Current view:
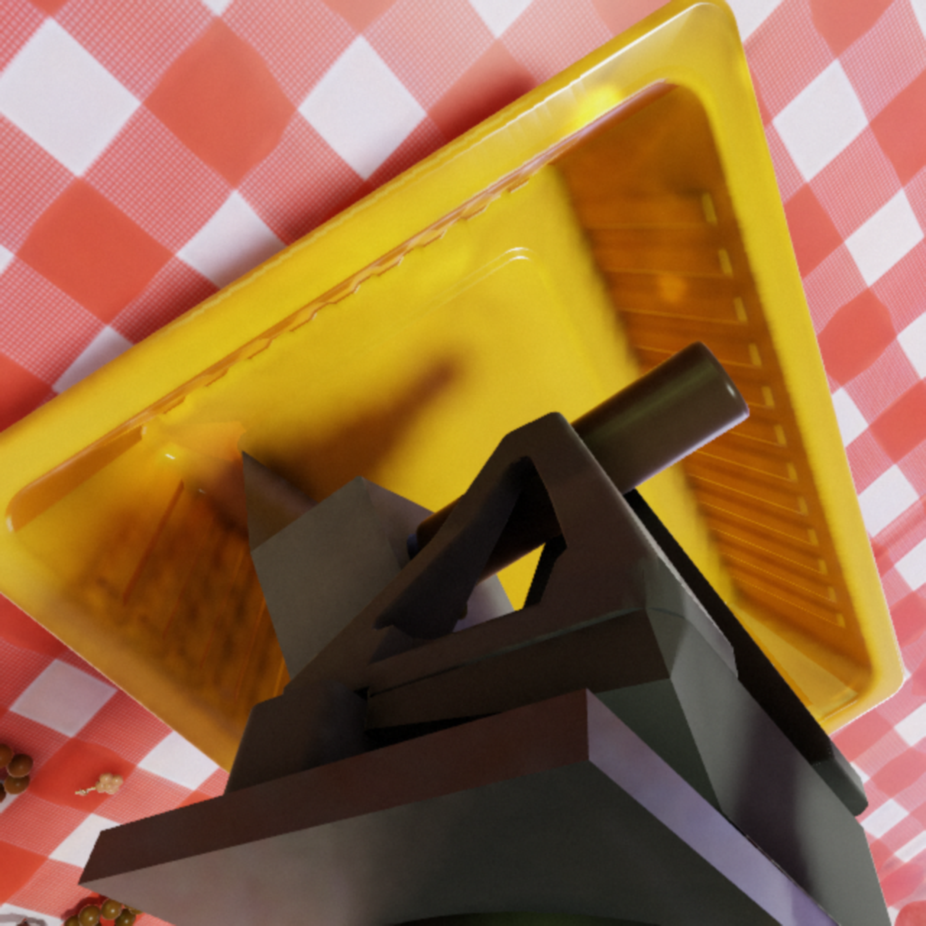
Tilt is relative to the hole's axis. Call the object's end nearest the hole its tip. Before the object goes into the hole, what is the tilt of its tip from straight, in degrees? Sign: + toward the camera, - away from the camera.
-2°

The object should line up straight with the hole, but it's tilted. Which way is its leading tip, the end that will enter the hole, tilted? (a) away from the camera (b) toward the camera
a

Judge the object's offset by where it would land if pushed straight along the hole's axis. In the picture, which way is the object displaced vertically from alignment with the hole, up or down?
Up

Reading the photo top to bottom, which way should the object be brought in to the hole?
Toward the bottom

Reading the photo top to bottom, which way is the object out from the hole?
Toward the top

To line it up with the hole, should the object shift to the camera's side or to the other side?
the other side
